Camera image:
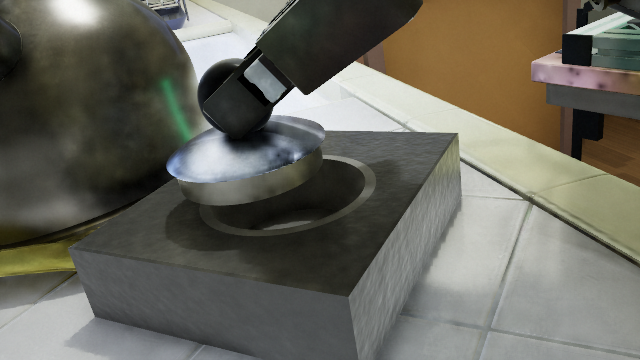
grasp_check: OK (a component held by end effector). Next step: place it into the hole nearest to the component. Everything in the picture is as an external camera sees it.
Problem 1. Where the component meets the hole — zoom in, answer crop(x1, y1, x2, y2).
crop(110, 0, 440, 330)
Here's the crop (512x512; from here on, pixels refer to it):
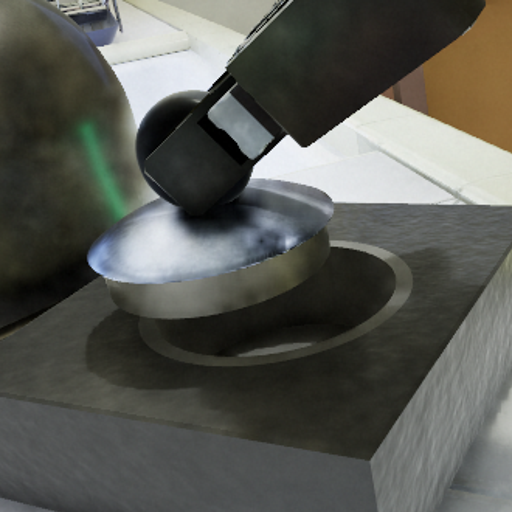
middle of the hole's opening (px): (275, 294)
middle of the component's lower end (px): (220, 265)
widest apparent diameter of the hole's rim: 245 px
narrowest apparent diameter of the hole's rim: 102 px
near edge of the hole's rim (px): (290, 350)
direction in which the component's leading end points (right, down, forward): [0.17, 0.89, 0.41]
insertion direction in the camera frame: [0.15, 0.90, 0.41]
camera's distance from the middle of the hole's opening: 26.7 cm
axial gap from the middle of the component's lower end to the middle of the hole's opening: 13 mm
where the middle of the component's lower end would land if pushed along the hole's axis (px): (229, 302)
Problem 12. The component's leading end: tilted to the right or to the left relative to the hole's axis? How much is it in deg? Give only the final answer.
1° right
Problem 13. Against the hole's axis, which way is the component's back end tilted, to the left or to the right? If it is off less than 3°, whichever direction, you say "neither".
neither
